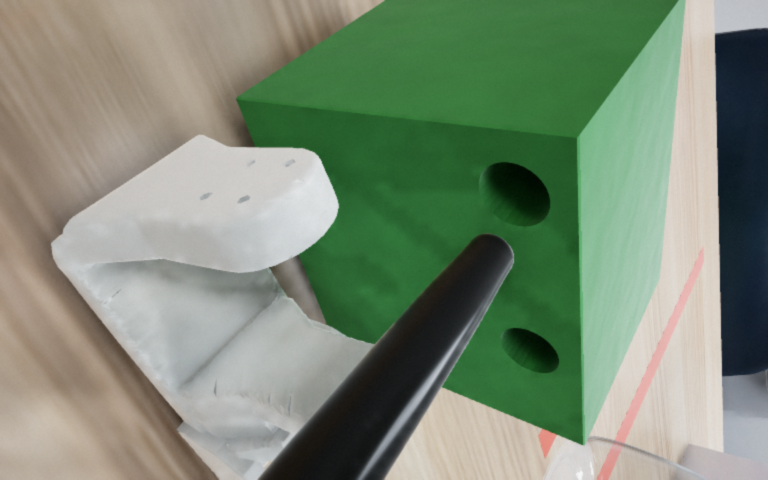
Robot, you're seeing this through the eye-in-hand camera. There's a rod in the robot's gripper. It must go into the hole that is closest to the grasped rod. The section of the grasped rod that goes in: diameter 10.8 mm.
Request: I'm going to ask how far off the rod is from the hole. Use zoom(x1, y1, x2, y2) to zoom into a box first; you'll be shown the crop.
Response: zoom(350, 100, 630, 380)
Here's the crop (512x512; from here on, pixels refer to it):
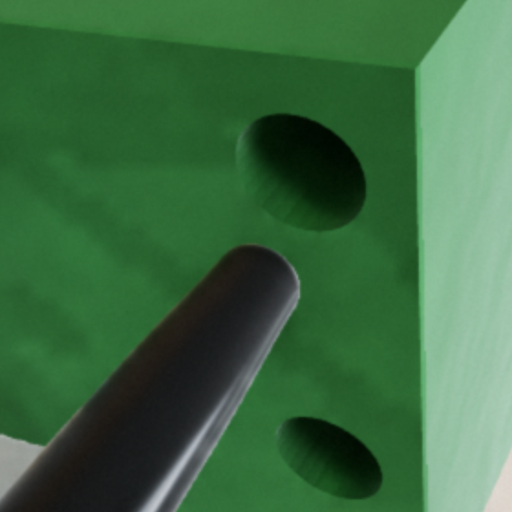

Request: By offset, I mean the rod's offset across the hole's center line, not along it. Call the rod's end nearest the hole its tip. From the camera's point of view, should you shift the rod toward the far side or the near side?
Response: The far side

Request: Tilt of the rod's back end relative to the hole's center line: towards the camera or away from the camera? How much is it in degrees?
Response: Away, 1°

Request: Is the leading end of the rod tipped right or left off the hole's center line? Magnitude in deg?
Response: 0°
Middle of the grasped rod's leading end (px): (269, 266)
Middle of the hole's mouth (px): (298, 174)
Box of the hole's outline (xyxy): [235, 114, 366, 231]
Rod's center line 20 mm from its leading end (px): (144, 434)
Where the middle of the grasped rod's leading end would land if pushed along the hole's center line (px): (343, 166)
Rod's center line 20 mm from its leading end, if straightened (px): (146, 433)
